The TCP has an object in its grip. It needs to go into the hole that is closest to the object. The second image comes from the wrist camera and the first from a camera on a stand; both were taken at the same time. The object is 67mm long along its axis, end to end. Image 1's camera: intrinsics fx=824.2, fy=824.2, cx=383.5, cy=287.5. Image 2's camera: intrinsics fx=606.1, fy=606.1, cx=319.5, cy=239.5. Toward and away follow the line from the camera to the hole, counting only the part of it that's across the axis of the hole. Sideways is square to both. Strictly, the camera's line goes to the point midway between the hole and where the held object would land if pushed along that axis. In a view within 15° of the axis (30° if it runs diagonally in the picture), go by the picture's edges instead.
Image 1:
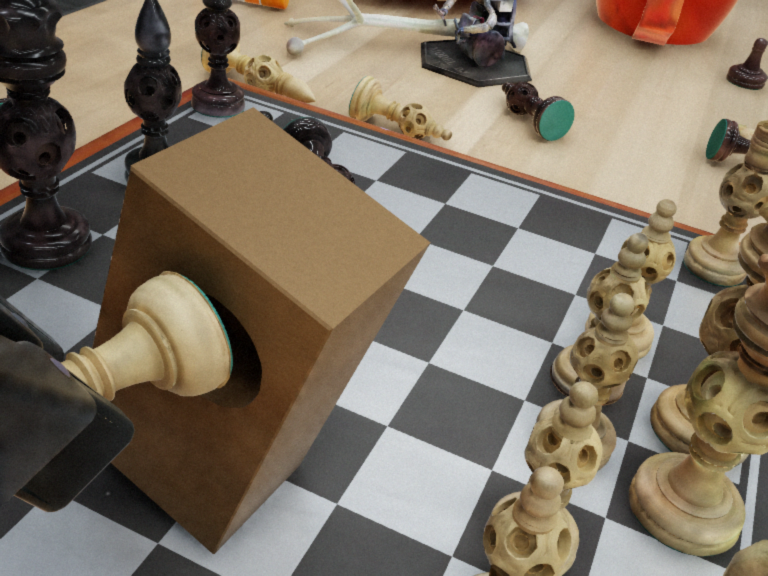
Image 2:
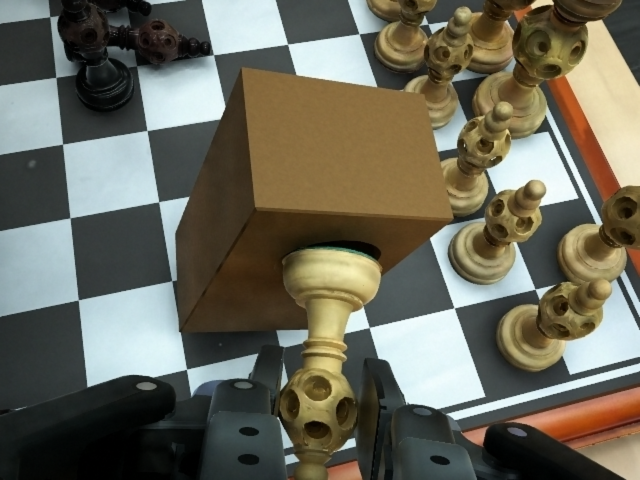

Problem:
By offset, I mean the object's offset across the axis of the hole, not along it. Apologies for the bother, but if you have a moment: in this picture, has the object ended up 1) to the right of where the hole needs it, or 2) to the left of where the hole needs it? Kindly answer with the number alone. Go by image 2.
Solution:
1
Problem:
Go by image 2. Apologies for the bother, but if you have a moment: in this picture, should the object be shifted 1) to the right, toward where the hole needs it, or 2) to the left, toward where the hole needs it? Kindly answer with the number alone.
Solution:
2
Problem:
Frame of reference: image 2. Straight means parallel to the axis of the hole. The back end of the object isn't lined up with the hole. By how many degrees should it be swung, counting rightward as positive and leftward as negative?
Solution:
+13°
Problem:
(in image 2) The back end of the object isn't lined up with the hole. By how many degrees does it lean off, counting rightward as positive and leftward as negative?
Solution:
-13°
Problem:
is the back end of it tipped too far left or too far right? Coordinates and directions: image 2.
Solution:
left
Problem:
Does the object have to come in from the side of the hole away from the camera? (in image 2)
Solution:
No
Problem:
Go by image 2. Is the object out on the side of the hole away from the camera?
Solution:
No
